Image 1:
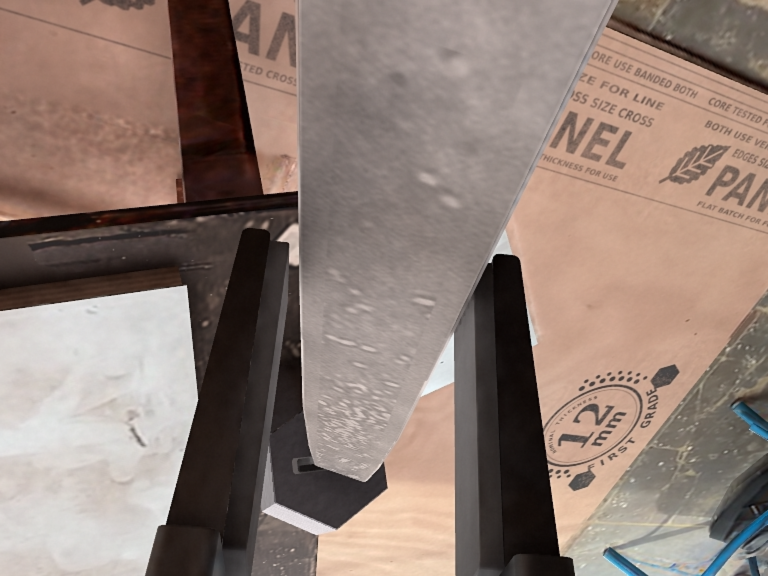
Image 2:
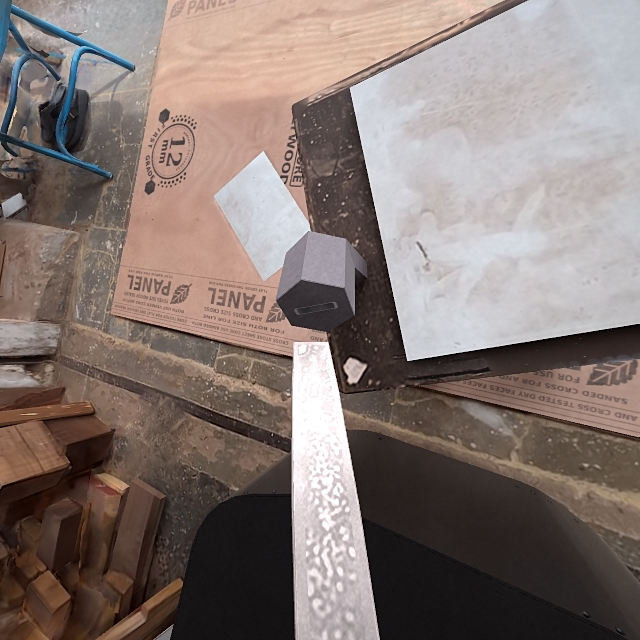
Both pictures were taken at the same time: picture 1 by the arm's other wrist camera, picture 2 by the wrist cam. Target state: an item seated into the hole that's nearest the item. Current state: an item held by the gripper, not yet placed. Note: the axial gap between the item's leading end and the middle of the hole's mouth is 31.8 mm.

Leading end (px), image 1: (341, 469)
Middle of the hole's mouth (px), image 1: (328, 462)
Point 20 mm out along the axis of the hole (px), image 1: (338, 455)
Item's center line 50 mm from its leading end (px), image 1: (347, 439)
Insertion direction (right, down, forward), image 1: [-0.24, 0.31, 0.92]
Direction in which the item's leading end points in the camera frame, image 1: [-0.08, 0.38, 0.92]
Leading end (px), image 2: (310, 343)
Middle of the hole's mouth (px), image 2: (315, 308)
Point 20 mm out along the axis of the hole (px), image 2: (313, 333)
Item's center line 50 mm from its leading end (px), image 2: (319, 435)
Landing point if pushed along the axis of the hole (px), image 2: (315, 301)
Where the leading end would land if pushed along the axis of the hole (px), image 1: (325, 478)
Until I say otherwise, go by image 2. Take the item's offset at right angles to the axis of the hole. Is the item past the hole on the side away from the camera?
No
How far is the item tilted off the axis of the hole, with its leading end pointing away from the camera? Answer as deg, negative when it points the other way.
-1
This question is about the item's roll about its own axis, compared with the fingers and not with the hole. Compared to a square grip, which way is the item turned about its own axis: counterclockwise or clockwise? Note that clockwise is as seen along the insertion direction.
Clockwise
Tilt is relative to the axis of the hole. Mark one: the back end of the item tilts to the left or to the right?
right
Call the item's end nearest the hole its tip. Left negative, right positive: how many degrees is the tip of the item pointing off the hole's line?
-10°
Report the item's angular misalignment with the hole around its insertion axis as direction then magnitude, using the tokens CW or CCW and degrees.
CW 27
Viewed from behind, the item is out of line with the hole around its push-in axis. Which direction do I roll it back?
Counterclockwise
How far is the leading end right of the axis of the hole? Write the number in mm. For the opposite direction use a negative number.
-0.6
